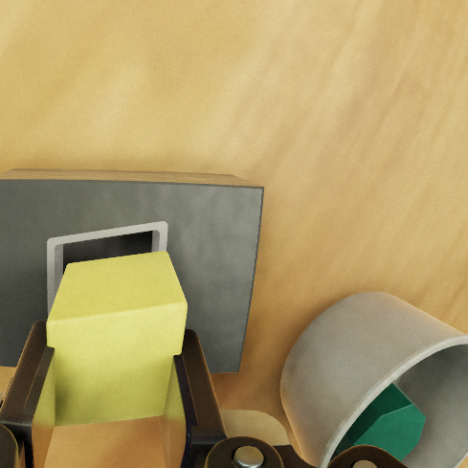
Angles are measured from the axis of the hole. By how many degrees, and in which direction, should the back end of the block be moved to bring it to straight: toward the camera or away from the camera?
3°, toward the camera

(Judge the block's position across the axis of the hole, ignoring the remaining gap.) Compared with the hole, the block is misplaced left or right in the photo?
Right

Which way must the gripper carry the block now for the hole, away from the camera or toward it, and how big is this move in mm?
Toward the camera, 2.9 mm.

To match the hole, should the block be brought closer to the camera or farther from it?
Closer
